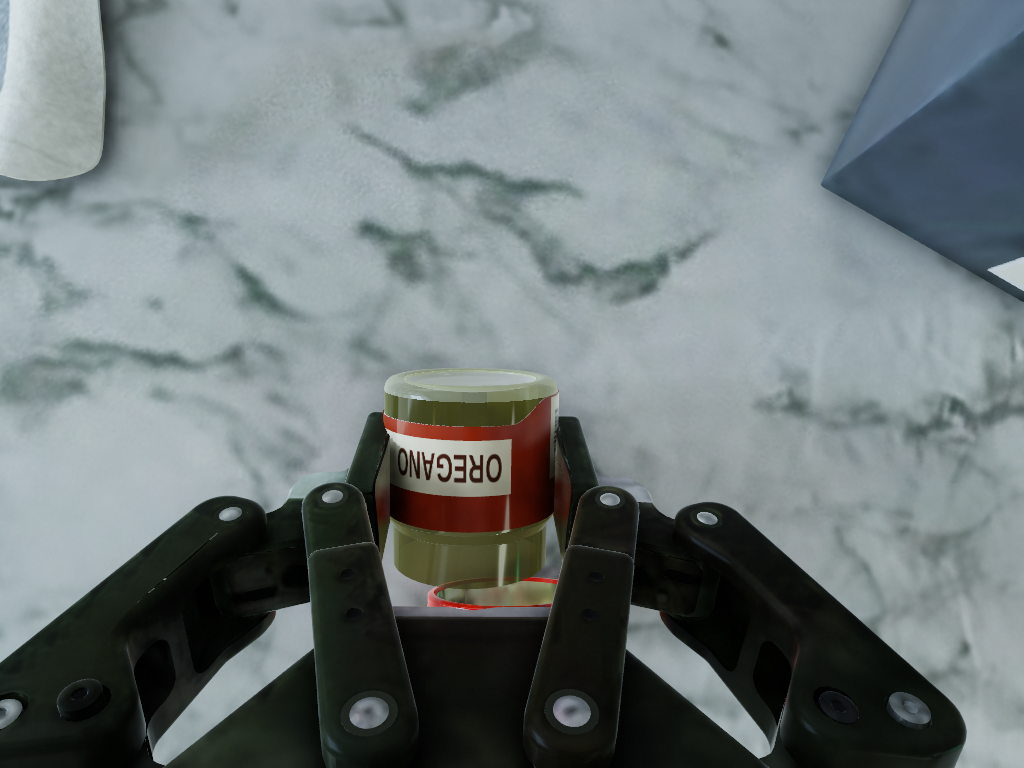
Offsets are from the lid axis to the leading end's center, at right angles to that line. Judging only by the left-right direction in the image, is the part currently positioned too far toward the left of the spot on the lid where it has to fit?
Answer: Yes
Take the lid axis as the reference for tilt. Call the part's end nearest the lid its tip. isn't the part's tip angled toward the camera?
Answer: no
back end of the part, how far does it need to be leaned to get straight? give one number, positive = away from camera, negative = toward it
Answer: +14°
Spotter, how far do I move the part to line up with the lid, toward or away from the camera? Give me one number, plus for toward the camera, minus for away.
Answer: -5.3 mm
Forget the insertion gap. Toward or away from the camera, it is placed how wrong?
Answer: Too much toward the camera
